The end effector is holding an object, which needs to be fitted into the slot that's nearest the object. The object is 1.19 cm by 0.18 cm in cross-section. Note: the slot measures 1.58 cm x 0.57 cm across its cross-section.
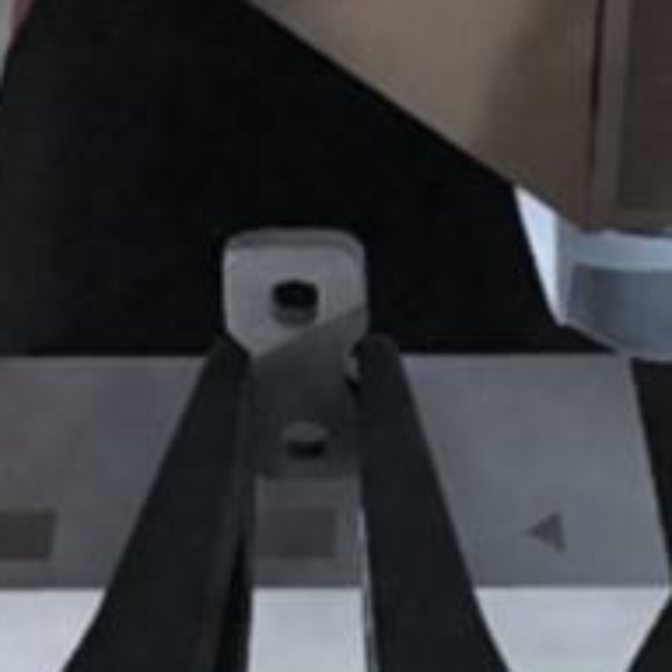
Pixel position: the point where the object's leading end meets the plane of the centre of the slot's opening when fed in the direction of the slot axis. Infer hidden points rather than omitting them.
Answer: [310, 558]
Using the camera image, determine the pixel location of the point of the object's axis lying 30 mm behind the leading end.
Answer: [296, 302]
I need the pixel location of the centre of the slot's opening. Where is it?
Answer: [267, 533]
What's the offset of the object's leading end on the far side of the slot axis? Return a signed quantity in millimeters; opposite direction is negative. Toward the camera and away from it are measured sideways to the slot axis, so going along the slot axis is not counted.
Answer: -3.1
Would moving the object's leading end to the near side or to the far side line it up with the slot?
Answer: Far side
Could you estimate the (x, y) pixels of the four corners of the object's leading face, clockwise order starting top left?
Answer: [256, 465], [359, 464], [360, 481], [255, 482]
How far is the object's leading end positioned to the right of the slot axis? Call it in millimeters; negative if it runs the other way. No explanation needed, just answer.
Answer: 4.7
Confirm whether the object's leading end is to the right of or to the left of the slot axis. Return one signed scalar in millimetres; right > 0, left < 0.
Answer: 4.7
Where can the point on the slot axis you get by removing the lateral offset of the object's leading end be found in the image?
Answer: [259, 446]
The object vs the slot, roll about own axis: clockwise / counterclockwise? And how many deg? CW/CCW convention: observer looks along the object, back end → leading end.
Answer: Clockwise, 1 deg
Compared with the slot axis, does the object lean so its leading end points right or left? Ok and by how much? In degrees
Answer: Right, 1 deg
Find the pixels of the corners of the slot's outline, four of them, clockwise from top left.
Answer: [200, 508], [336, 508], [337, 558], [197, 559]
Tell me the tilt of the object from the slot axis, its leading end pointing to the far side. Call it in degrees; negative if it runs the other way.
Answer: -4
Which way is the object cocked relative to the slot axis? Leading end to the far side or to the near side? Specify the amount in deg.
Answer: Near side, 4 deg
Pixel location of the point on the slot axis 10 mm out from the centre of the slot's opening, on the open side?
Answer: [264, 498]
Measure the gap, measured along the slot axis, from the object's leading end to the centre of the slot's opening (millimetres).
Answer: 23.2 mm
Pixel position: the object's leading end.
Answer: [307, 473]
